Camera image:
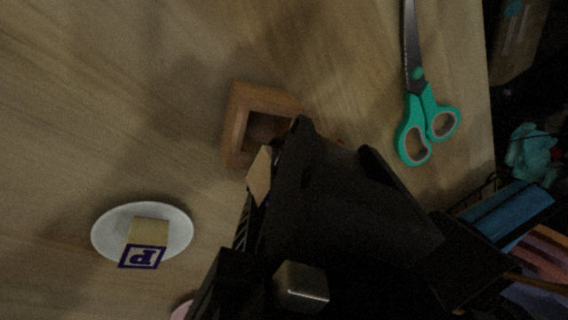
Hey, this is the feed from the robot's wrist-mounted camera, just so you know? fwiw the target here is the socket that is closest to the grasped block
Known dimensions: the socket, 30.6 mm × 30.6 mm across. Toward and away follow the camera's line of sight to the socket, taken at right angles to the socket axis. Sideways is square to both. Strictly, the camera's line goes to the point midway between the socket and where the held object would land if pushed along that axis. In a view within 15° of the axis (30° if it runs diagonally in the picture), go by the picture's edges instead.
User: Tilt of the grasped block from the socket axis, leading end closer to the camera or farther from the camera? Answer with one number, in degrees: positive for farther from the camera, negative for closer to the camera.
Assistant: -9
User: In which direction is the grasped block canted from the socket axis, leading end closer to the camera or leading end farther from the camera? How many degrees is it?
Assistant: Closer, 9°
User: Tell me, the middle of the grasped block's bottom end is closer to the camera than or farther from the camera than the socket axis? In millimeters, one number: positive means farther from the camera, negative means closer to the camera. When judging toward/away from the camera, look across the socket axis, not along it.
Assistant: 17
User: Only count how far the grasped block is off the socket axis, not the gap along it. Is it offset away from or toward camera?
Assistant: Away
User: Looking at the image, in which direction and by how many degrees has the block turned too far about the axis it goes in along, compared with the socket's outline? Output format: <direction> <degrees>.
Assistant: clockwise 10
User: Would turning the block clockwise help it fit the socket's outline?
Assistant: No.
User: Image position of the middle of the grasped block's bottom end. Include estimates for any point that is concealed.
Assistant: (270, 163)
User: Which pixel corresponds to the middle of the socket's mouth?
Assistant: (266, 135)
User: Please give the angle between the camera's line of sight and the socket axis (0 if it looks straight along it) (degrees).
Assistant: 31°
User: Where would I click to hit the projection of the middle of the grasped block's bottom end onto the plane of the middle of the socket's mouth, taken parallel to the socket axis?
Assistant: (267, 156)
